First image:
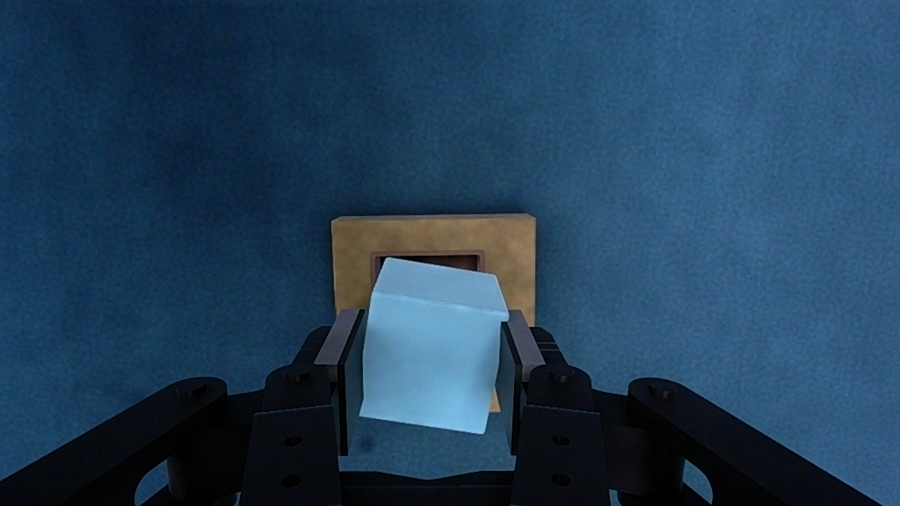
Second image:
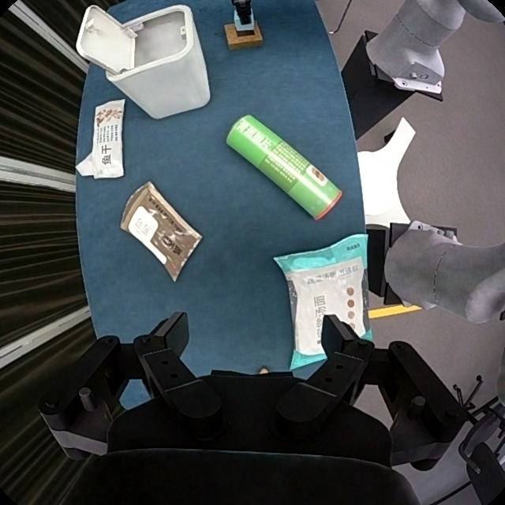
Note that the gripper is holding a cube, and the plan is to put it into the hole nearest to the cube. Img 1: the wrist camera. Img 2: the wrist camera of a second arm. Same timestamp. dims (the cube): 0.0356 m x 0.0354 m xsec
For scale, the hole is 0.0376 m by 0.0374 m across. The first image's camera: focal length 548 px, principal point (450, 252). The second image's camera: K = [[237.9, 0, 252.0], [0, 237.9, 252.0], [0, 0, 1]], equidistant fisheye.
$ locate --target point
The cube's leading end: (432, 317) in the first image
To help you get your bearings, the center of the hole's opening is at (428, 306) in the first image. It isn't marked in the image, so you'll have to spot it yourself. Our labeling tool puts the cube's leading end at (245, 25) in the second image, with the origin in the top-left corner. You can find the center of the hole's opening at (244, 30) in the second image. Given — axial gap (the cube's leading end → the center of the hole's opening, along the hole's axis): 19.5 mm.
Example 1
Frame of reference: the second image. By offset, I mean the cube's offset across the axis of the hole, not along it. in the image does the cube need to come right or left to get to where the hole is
left
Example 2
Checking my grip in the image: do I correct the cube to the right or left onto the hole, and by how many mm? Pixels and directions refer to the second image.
Left, 1.7 mm
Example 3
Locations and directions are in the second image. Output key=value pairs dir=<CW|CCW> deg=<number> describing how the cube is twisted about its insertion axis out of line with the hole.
dir=CW deg=11
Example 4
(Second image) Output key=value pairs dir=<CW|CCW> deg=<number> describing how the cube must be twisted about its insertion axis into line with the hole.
dir=CCW deg=11
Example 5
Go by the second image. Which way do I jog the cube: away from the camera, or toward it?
away
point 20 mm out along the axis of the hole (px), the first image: (427, 321)
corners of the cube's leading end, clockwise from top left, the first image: (386, 256), (496, 274), (476, 374), (370, 358)
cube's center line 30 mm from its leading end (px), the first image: (430, 355)
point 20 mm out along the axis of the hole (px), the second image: (244, 24)
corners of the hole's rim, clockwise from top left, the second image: (235, 27), (251, 24), (254, 34), (237, 37)
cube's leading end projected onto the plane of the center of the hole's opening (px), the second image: (245, 31)
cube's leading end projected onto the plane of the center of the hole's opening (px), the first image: (433, 302)
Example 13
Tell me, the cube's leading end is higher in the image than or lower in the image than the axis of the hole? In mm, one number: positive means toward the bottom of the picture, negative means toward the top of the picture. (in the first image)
-1.5
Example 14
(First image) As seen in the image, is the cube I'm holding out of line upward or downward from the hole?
upward
